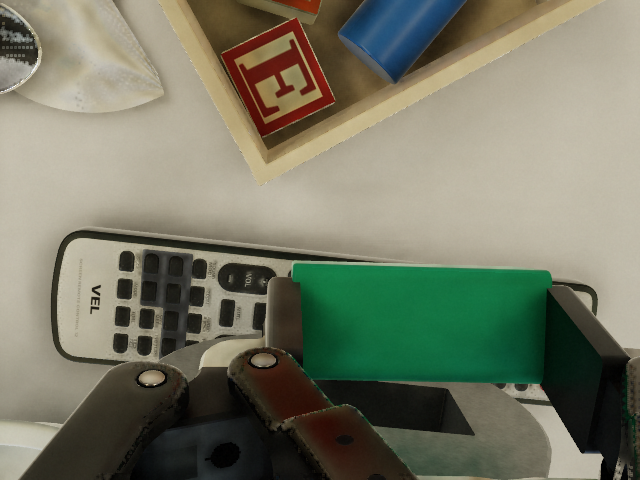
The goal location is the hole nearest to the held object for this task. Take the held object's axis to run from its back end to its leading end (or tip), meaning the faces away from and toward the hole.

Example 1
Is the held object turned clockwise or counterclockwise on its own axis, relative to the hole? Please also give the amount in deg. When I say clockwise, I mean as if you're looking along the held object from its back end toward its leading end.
clockwise, 1°

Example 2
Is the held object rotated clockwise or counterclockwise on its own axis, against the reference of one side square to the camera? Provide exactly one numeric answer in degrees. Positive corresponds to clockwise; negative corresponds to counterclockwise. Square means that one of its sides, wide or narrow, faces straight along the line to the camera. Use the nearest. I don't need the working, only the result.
-11

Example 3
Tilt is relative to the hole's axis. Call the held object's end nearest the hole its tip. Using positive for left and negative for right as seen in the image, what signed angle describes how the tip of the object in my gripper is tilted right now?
-7°

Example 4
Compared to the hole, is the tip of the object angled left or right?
Right.

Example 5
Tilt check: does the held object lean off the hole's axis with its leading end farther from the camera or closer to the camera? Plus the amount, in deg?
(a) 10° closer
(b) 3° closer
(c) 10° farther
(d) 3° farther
a

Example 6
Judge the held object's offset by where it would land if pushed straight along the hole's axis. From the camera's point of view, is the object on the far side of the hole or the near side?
The near side

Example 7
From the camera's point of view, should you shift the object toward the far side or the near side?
The far side

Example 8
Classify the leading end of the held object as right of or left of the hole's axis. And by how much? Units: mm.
right, 16.0 mm

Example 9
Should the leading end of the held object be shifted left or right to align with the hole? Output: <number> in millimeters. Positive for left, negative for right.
16.0

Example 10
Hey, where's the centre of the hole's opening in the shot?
(343, 398)

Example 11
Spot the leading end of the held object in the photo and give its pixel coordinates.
(410, 373)

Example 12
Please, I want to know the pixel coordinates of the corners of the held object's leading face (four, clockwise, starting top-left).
(288, 362), (514, 366), (549, 386), (289, 381)

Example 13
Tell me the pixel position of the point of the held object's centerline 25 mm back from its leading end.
(413, 272)

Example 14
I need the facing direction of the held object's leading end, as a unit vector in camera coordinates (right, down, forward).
[-0.03, 1.00, 0.00]

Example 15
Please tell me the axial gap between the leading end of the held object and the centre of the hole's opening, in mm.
13.3 mm

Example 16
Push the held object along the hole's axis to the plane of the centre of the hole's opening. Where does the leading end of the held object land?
(402, 423)

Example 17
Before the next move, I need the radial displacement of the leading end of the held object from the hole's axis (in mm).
18.4 mm
